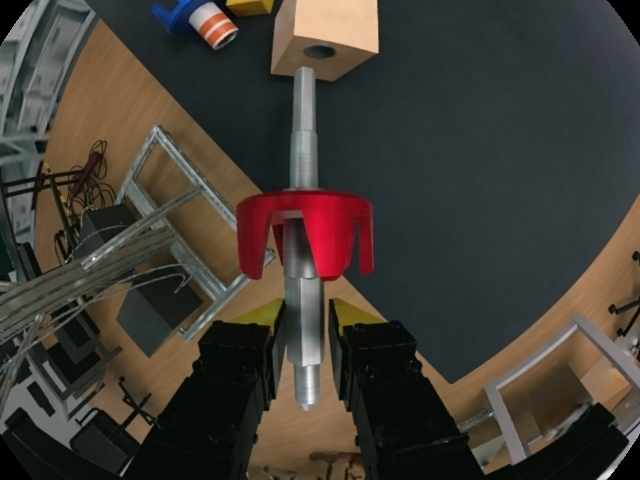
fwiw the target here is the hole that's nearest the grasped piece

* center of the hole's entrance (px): x=320, y=52
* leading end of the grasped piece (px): x=304, y=71
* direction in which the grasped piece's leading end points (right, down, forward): [-0.01, -1.00, 0.02]
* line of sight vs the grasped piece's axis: 51°
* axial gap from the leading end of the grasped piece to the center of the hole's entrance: 11.9 mm
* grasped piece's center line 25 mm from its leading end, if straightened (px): x=303, y=116
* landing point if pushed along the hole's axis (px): x=305, y=52
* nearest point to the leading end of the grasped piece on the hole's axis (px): x=319, y=71

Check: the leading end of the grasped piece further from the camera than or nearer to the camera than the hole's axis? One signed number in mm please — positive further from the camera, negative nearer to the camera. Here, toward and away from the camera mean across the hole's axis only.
0.5

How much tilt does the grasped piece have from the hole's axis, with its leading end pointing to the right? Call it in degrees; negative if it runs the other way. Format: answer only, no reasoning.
-2

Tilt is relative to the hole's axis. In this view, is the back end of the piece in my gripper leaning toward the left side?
No

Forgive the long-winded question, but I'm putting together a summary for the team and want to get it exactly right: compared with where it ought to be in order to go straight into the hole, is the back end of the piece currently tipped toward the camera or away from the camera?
Toward
